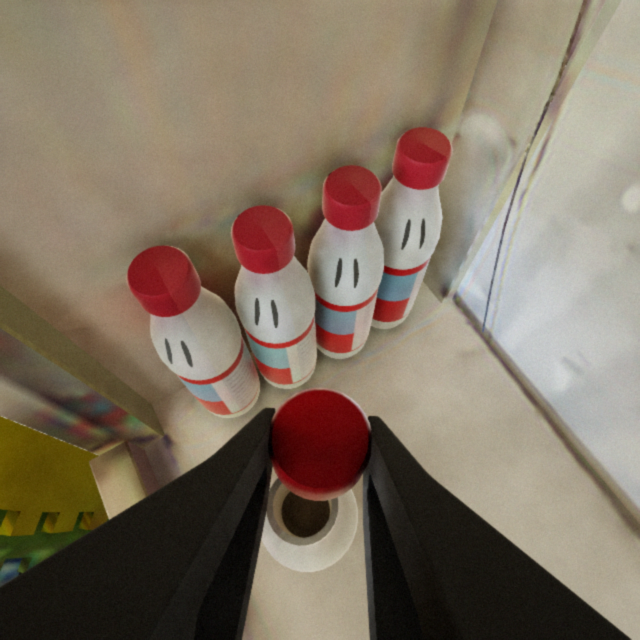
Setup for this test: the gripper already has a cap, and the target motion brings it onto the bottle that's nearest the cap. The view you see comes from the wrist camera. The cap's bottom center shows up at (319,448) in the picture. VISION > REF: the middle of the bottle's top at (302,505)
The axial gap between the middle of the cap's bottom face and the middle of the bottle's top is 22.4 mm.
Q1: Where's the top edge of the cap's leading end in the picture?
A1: (319,401)

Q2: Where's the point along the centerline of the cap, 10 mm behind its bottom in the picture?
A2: (319,440)

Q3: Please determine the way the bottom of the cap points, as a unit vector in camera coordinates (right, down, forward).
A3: [-0.02, 0.45, 0.89]

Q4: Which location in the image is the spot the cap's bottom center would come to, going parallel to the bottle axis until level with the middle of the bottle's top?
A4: (319,462)

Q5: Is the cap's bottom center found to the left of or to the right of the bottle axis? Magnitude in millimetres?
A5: 5.1 mm right

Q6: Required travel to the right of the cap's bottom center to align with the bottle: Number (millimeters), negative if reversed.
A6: -5.1

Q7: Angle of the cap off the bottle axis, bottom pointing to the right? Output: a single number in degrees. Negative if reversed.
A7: -1

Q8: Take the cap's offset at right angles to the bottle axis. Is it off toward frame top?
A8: Yes
